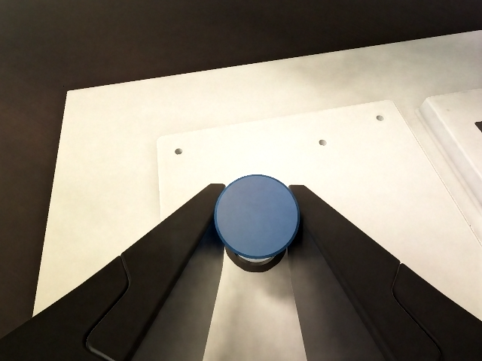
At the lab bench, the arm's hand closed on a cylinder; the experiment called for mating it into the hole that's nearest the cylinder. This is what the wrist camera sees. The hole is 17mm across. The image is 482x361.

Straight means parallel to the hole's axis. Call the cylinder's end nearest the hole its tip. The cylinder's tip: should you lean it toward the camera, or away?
toward

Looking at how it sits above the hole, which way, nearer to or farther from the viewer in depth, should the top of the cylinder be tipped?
Away from the viewer

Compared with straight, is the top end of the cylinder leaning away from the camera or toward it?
Toward
